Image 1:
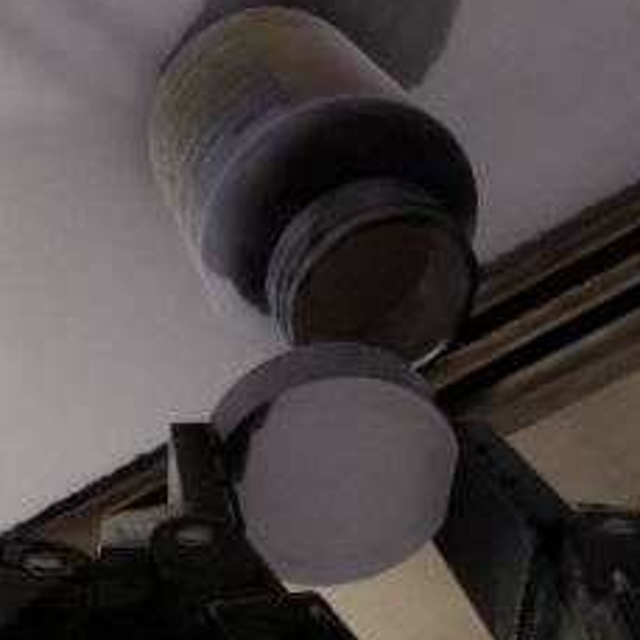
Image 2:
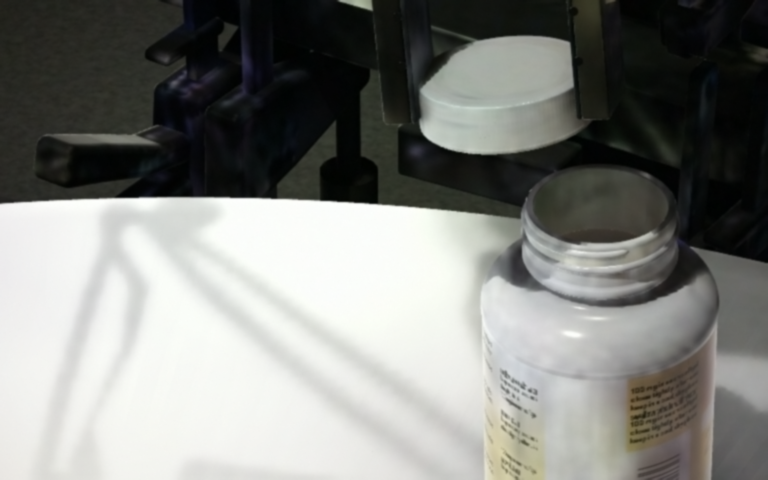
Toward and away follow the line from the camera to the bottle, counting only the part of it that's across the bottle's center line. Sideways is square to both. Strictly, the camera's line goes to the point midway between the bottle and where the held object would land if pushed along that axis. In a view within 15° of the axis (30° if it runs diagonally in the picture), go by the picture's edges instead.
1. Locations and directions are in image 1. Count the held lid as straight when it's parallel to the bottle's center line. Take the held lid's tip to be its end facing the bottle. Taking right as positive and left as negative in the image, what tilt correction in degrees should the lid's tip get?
-2°
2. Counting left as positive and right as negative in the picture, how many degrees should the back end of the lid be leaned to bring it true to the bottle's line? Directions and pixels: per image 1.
-2°
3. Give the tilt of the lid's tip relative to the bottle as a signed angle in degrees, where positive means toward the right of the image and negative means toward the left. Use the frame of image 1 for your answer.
+2°
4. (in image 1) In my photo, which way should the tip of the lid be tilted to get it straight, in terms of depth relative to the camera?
Toward the camera
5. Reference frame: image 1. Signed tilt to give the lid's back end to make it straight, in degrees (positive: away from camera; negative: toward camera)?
+9°
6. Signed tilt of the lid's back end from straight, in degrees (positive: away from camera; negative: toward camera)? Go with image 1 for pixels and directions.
-9°
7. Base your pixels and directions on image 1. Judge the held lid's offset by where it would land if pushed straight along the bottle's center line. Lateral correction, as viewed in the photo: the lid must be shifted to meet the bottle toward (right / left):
Right
